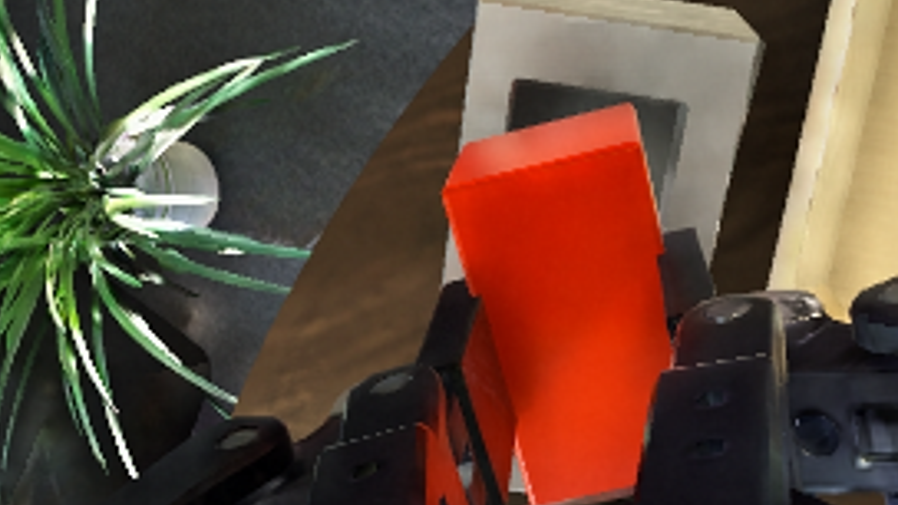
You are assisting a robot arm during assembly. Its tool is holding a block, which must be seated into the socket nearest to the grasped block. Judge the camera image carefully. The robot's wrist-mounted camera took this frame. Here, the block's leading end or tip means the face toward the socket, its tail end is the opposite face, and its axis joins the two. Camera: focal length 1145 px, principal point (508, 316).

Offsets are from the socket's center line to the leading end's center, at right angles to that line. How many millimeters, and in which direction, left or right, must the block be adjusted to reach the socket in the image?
3 mm, left
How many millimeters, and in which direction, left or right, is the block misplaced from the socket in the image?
3 mm, right
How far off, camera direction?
2 mm too far from the camera.
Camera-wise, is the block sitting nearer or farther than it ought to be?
farther
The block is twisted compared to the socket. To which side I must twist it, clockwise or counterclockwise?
Clockwise
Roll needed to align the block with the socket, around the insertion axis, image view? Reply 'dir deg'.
cw 23
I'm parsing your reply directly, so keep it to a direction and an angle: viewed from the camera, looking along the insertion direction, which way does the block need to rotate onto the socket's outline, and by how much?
clockwise 23°
